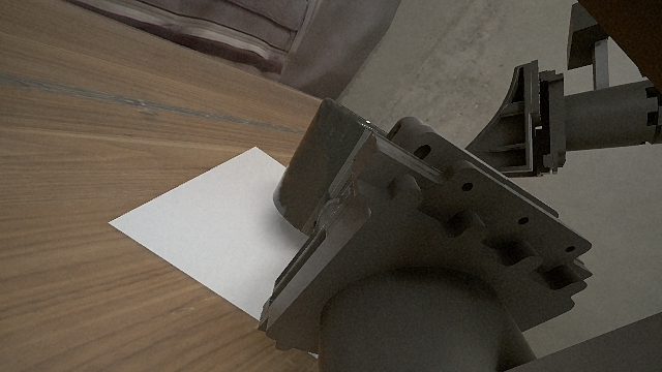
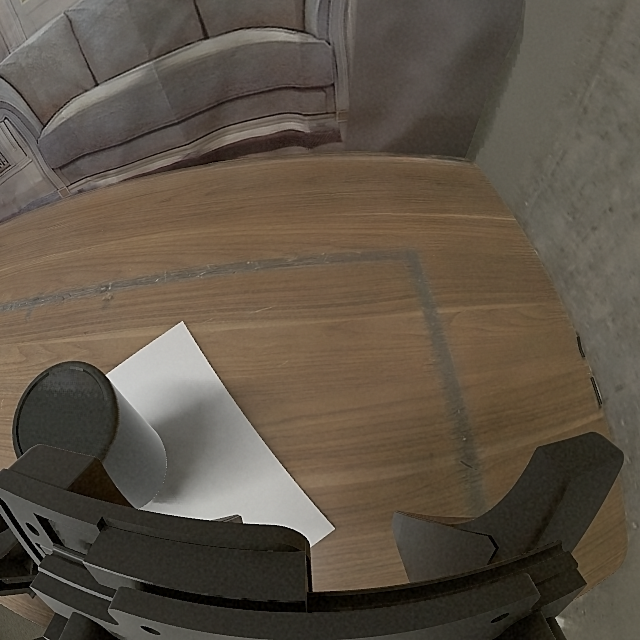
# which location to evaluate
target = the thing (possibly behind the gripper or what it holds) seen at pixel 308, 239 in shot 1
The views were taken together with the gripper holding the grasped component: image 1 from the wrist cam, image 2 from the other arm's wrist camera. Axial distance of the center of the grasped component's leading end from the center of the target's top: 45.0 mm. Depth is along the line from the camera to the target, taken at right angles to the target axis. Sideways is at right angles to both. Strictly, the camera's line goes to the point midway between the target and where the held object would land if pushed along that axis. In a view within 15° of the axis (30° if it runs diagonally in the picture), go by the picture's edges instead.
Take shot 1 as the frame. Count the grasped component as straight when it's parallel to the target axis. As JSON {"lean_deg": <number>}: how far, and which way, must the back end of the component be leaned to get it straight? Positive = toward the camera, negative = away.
{"lean_deg": 9}
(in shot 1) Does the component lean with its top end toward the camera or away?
away
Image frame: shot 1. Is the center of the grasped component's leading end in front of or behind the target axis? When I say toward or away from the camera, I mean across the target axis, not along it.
In front
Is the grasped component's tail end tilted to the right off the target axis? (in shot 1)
No
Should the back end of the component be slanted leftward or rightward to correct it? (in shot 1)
It should be slanted rightward.
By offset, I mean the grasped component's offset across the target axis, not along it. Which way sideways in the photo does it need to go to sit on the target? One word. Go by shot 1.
right
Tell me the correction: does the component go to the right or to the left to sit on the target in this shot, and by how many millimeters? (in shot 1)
To the right, 13 millimeters
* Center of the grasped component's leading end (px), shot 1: (313, 213)
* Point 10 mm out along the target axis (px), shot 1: (312, 234)
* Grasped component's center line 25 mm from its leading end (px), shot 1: (325, 193)
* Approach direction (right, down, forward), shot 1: [-0.53, 0.71, 0.46]
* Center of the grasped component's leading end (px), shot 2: (121, 463)
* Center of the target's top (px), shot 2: (161, 474)
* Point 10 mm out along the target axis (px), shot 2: (156, 473)
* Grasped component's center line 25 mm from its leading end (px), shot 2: (109, 455)
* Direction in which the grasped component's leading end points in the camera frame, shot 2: [-0.10, 0.63, 0.77]
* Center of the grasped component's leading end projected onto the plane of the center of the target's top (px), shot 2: (144, 468)
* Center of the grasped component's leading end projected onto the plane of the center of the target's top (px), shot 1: (293, 239)
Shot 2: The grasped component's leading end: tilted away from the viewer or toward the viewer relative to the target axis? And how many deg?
Away, 5°
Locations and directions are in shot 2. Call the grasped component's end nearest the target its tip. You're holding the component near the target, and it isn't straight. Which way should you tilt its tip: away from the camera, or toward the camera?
toward
